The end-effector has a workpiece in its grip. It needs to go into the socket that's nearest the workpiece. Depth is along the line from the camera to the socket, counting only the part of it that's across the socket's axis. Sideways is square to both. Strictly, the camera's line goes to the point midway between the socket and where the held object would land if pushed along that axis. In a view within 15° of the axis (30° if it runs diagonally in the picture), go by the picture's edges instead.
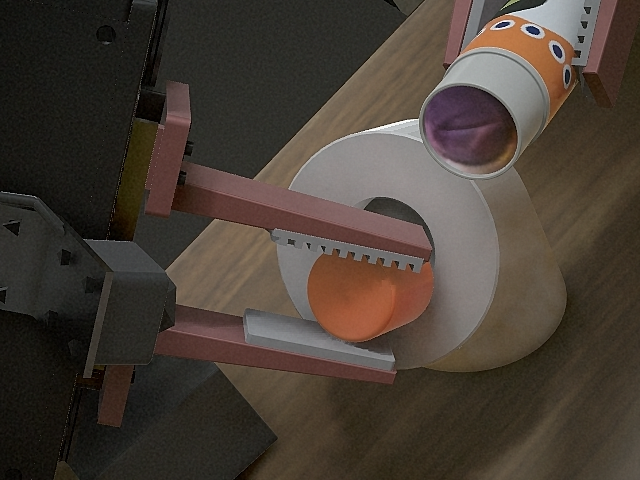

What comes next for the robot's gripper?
Swing the workpiece's back end 3° to the near side, pivoting on its leading end. Move the workpiece 7.4 mm toward the top of the picture. Then push it straight in.
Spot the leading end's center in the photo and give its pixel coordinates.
(389, 278)
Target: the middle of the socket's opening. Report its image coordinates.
(383, 251)
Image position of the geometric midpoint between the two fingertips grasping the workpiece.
(404, 304)
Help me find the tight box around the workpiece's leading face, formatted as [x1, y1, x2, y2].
[346, 230, 433, 325]
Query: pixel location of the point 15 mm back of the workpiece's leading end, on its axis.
(365, 287)
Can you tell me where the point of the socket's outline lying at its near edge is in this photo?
(429, 230)
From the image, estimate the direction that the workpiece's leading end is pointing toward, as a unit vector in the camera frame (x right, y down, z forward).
[0.48, -0.16, 0.86]
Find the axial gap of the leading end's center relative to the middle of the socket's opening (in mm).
4.6
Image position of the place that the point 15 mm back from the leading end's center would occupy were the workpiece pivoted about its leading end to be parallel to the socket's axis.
(367, 288)
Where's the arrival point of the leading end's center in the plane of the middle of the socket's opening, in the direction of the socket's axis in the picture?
(395, 275)
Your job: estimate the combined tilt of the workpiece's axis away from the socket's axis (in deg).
3
